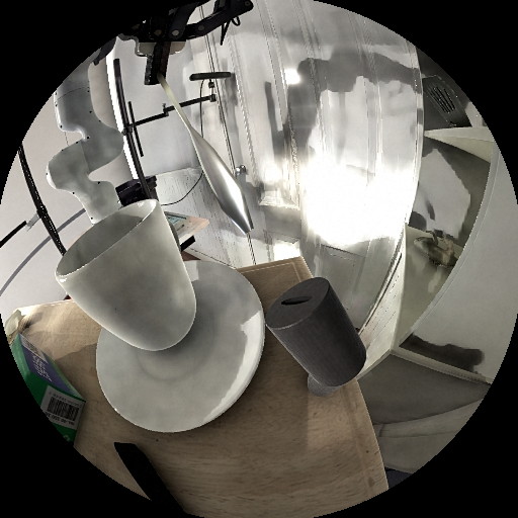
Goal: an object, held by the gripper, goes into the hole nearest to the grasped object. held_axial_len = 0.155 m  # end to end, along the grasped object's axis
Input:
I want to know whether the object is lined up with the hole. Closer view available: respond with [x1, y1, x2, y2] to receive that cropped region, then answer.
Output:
[100, 60, 380, 340]
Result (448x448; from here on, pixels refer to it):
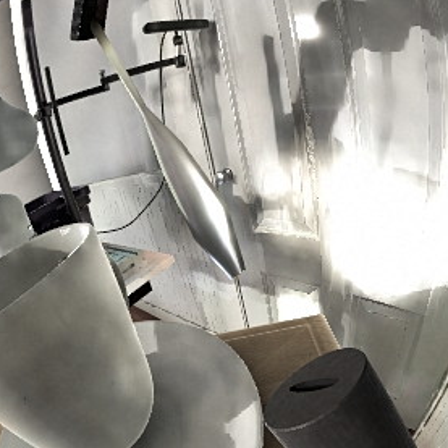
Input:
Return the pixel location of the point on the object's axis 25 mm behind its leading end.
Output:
x=193, y=196
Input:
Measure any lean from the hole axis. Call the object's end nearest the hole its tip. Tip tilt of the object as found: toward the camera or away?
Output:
As found, the tip is tilted 4° toward the camera.
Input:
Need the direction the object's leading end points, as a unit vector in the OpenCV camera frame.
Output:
[0.49, 0.87, 0.06]
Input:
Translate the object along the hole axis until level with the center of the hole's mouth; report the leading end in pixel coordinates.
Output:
x=315, y=381
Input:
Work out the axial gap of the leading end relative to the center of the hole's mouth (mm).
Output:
36 mm
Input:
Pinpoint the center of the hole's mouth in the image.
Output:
x=312, y=385
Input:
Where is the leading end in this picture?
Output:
x=238, y=274
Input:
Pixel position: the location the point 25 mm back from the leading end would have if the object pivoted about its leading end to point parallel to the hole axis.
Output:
x=183, y=200
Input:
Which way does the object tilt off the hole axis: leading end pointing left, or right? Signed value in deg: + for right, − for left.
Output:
-7
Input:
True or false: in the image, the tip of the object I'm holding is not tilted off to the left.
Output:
False
